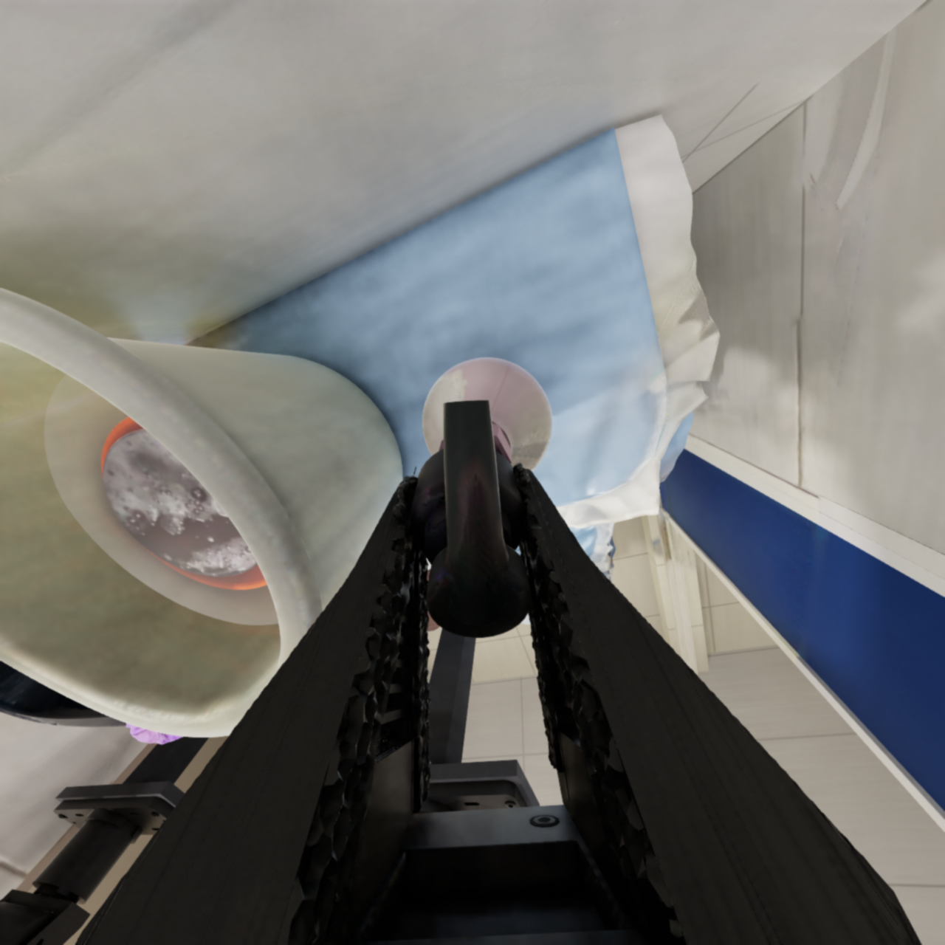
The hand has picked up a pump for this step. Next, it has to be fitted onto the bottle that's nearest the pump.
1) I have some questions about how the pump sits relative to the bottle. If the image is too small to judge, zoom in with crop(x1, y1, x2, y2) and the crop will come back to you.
crop(290, 410, 580, 700)
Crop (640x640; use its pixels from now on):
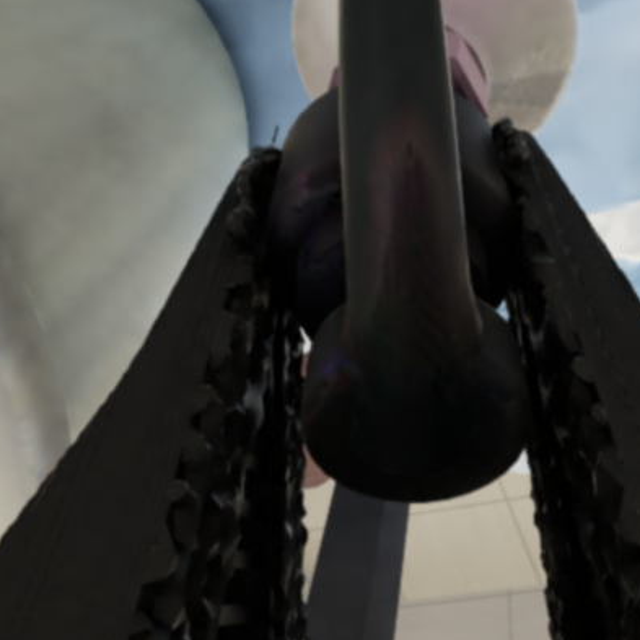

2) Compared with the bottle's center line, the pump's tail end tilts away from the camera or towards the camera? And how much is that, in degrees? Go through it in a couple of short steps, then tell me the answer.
If it were straight, the pump would be seen about 27° from end-on
It's seen about 33° from end-on
Its tail end leans 33 - 27 = 6° away from the camera, so its leading end points towards the camera
Answer: 6° away

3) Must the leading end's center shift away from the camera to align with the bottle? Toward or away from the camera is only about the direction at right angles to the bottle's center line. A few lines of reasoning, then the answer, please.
Leading end at (392, 177), bottle at (401, 122)
Gap along the axis ≈ 11.1 mm
Pushed straight on, it lands at (401, 145)
Its miss has a component of 22.2 px away from the camera
Scale that way ≈ 6.11 px/mm
Offset = 22.2 / 6.11 = 3.6 mm
Answer: No

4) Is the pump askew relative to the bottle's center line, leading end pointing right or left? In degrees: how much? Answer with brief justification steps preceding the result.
Leading end at (392, 177)
30 mm back along its center line: (395, 346)
If it were straight, that would be at (353, 314)
The difference has a component of 50.3 px right
At about 10.3 px/mm, that's 50.3 / 10.3 = 4.9 mm
Its tail end leans asin(4.9 / 30) = 9° that way, so its leading end points left
Answer: 9° left
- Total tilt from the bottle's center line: 11°
